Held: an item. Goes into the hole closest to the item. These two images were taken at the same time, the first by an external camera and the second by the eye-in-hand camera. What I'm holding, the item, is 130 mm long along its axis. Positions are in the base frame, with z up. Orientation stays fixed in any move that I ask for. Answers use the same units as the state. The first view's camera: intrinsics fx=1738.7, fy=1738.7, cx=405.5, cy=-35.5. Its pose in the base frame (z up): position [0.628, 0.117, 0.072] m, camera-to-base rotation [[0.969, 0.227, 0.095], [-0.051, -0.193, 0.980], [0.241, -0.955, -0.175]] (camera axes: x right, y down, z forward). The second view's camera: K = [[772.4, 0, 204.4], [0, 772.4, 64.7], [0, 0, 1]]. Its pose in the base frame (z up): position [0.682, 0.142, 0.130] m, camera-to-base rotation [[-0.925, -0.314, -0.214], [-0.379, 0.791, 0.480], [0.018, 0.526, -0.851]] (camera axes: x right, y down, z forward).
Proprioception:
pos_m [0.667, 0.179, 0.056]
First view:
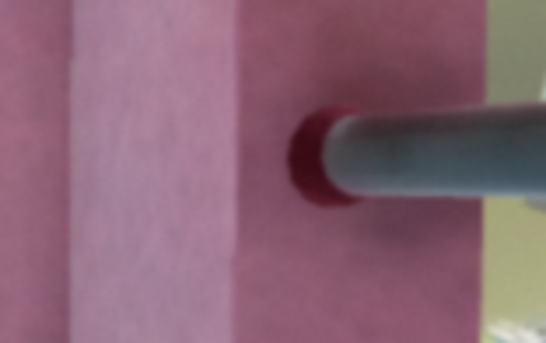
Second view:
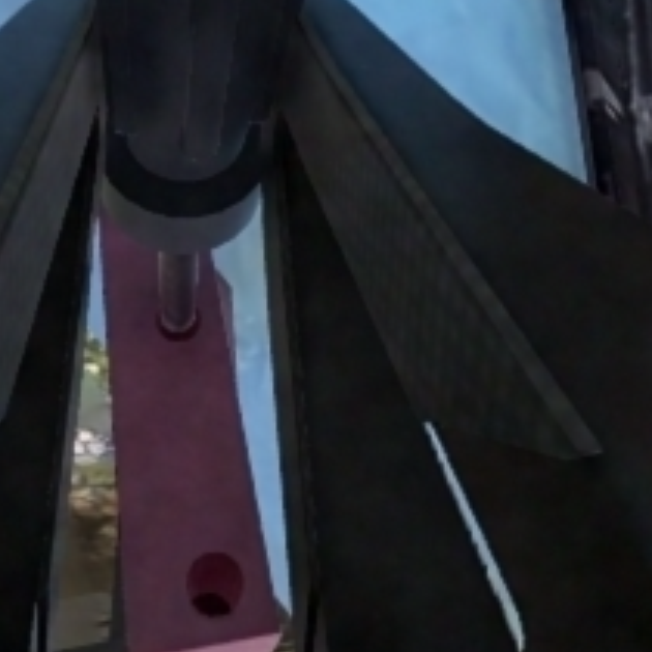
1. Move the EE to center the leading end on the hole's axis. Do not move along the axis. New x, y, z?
[0.667, 0.179, 0.056]
